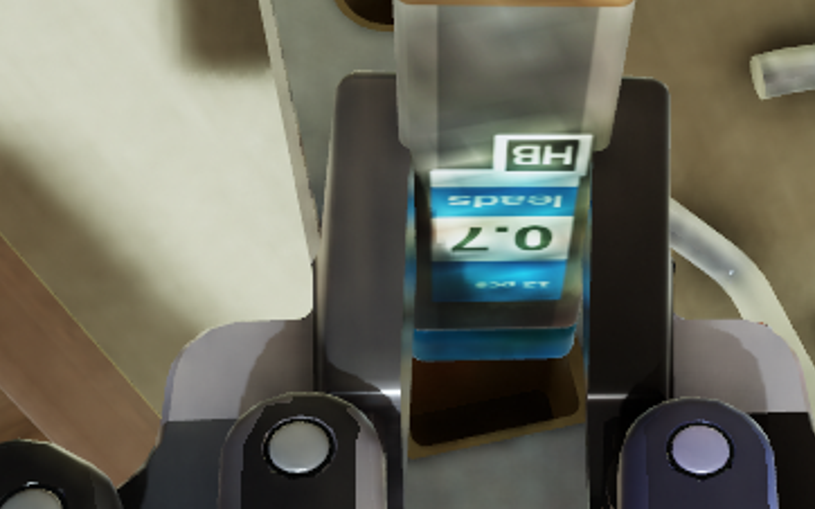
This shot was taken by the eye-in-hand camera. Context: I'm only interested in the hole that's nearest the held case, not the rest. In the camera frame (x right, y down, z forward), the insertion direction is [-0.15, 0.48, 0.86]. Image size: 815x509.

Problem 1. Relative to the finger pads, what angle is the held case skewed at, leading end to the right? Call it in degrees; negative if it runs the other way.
-1

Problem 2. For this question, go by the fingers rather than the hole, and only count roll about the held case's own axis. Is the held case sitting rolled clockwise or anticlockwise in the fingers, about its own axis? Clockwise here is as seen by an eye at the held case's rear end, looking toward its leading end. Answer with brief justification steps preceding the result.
Across its leading end, its midline runs from (408,323) to (570,319)
Square in the fingers, that would run from (408,320) to (570,322)
So it's rolled about 2° anticlockwise
Answer: anticlockwise

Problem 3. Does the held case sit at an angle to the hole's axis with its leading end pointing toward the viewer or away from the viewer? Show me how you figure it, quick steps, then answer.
Leading end at (489,321)
50 mm back along its center line: (504,93)
If it were straight, that would be at (508,79)
The difference has a component of 14.3 px toward the viewer
At about 9.26 px/mm, that's 14.3 / 9.26 = 1.5 mm
Its rear end leans asin(1.5 / 50) = 2° that way, so its leading end points away from the viewer
Answer: away

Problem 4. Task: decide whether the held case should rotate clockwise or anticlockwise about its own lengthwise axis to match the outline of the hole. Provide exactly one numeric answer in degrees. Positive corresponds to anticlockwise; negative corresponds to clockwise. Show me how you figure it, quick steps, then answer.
Across its leading end, its midline runs from (408,323) to (570,319)
Matched to the hole, that would run from (410,337) to (567,305)
So it's rolled about 11° clockwise
Answer: +11

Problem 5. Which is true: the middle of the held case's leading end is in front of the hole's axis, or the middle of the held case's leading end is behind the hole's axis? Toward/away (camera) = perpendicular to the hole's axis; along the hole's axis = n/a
in front

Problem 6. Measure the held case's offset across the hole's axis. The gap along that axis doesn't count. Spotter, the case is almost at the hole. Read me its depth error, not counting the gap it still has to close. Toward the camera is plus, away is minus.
+1.6 mm

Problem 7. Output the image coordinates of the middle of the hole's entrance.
(487,381)

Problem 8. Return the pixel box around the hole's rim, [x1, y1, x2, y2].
[392, 318, 582, 449]

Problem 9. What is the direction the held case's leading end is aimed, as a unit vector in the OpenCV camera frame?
[-0.14, 0.46, 0.88]

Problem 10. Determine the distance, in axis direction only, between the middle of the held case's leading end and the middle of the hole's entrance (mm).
20.8

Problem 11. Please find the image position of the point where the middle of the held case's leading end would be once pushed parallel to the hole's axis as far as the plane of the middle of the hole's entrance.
(484,392)

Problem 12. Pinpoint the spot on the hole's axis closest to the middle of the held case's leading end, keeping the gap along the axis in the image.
(493,309)
